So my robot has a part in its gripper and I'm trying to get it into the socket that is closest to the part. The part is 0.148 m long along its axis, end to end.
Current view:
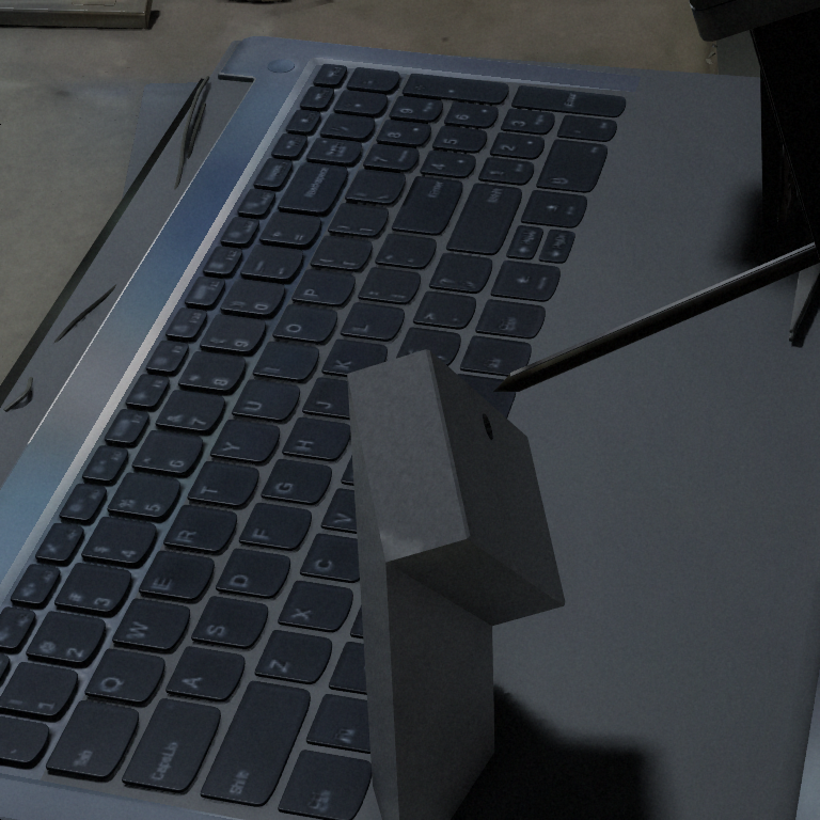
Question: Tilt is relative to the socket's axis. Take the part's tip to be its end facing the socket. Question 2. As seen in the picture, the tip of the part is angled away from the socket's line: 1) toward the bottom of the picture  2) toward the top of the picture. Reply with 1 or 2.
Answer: 1
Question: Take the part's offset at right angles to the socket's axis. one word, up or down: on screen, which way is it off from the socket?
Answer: up
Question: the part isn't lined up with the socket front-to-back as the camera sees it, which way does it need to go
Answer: back, away from the camera
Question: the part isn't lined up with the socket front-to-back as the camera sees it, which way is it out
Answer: forward, toward the camera
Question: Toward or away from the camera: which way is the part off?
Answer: Toward the camera
